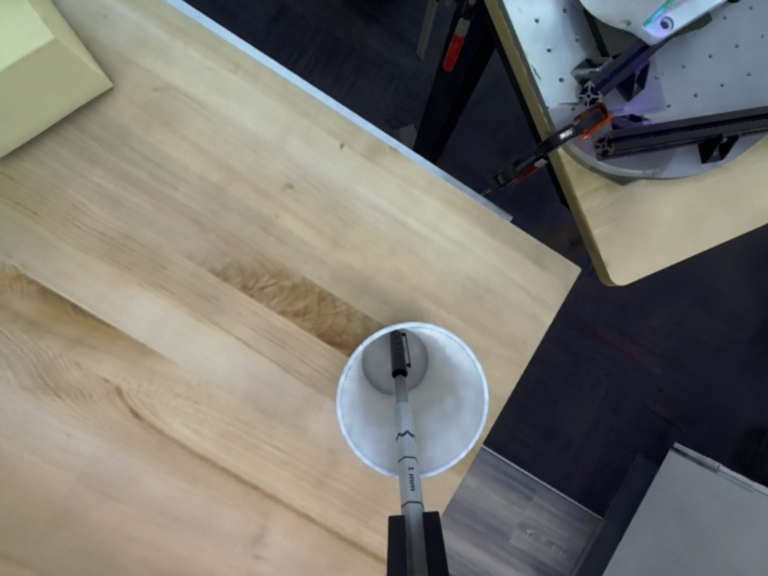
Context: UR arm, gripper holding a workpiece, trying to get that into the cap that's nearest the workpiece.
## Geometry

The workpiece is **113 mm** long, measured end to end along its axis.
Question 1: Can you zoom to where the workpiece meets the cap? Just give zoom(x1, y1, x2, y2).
zoom(370, 330, 470, 430)
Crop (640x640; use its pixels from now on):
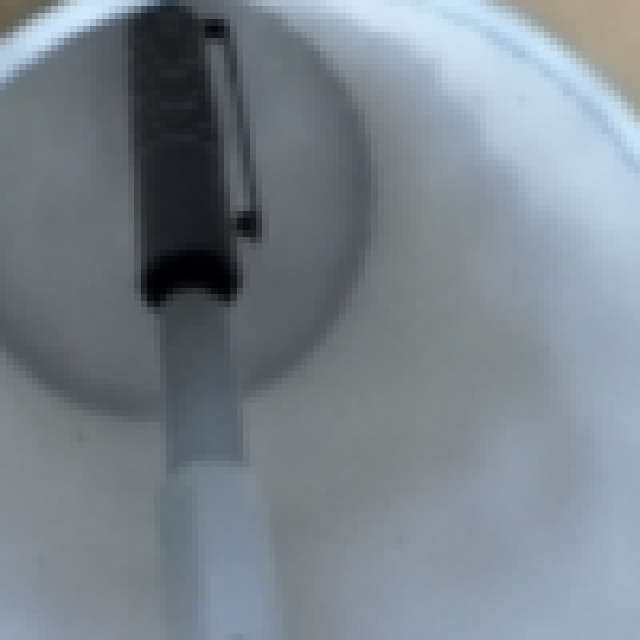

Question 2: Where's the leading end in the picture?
(192, 319)

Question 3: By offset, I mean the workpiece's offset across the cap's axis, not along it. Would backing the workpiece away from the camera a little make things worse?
Yes

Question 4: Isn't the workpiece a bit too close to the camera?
No

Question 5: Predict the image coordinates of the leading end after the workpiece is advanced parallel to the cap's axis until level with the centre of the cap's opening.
(190, 302)

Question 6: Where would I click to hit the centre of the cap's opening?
(190, 285)

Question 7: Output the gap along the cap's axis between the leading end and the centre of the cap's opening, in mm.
2.6 mm

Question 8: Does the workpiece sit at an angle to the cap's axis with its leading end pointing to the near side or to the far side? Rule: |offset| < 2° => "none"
far side

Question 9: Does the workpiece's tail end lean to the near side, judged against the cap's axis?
yes

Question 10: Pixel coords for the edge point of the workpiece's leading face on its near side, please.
(189, 289)

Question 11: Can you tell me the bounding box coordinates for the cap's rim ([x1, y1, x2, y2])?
[147, 254, 234, 316]

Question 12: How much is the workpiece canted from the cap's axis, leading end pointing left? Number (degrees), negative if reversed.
0

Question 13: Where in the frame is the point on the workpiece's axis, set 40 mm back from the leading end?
(220, 607)

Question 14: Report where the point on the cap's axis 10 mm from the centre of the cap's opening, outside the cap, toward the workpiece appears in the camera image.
(197, 353)
